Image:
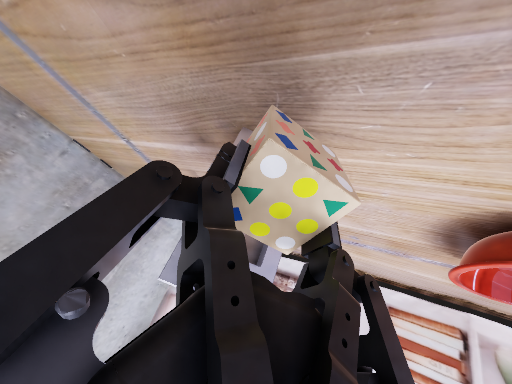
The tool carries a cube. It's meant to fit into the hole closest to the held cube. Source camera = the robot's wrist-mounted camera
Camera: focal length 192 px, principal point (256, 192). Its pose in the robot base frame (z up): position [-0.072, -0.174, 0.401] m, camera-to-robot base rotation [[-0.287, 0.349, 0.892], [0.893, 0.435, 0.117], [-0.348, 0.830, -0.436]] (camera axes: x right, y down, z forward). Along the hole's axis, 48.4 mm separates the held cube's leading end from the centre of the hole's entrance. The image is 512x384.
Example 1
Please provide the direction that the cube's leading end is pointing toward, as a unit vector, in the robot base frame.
[0.86, -0.16, 0.48]

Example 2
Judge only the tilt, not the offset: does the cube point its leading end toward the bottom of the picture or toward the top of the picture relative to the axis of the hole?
Down

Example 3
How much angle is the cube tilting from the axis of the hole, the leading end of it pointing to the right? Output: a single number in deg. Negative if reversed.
-22

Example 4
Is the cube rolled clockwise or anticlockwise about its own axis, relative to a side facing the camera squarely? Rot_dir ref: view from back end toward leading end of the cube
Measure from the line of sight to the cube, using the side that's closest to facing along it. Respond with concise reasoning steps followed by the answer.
Across its leading end, its midline runs from (220, 186) to (285, 223)
Square to the camera, that would run from (227, 179) to (283, 233)
So it's rolled about 23° anticlockwise
Final answer: Anticlockwise

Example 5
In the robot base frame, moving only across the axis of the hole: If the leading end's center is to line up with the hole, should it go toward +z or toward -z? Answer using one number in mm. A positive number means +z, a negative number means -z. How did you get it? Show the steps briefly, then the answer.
Move to the right ≈ -0.9 mm, along [-0.06, 0.93, -0.36]
Move toward the bottom of the picture ≈ 0.3 mm, along [-0.02, 0.36, 0.93]
z: -0.9 × -0.36 + 0.3 × 0.93 = 0.6 mm
Final answer: 0.6

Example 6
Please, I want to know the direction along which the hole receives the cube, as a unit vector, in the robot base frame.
[1.00, 0.06, 0.00]

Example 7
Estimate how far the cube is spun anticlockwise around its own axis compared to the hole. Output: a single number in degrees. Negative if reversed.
4

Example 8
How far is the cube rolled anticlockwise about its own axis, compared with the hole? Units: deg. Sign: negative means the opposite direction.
4
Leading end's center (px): (255, 206)
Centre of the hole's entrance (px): (242, 222)
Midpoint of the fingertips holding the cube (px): (279, 182)
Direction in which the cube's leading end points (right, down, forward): [-0.56, 0.63, 0.54]
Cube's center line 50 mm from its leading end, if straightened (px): (278, 174)
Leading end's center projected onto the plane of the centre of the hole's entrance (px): (243, 222)
